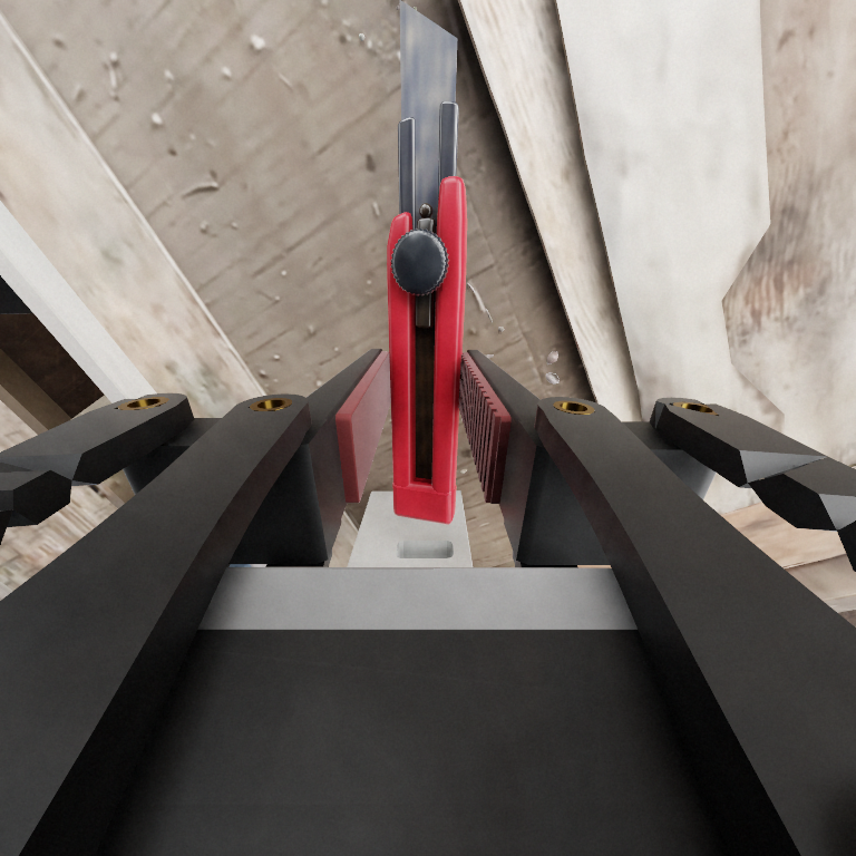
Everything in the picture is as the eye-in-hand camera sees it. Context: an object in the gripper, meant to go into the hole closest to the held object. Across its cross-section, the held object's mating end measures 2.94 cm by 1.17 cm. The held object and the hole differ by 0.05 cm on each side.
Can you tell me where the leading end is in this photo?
[424, 515]
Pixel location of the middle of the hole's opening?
[424, 549]
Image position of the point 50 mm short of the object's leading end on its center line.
[424, 418]
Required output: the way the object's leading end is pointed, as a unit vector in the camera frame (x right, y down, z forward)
[-0.01, 0.94, 0.34]
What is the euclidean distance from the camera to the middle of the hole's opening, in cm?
17.4 cm
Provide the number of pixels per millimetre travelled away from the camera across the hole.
1.4
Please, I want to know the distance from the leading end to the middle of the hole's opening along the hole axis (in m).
0.026 m
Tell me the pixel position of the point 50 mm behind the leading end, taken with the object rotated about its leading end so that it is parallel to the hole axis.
[421, 419]
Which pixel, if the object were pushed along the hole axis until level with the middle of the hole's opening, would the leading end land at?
[425, 555]
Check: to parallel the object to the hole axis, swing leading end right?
yes
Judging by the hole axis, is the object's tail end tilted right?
yes
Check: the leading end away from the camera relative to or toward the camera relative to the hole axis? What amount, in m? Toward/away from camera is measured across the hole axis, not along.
toward, 0.005 m
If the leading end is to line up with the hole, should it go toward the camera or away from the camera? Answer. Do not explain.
away
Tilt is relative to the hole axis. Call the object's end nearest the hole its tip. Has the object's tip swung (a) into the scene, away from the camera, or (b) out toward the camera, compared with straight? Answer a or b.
b
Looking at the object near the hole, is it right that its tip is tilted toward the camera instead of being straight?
Yes
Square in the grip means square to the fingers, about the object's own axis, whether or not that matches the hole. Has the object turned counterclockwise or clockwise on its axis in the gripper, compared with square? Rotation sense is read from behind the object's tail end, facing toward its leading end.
clockwise
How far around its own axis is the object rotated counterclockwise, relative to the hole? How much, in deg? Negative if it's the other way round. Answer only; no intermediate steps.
-14.7
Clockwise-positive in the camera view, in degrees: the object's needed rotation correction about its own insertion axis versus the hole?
-14.7°
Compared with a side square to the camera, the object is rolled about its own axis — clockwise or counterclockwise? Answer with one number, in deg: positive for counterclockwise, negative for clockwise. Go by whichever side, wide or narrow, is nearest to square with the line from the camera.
-15.9
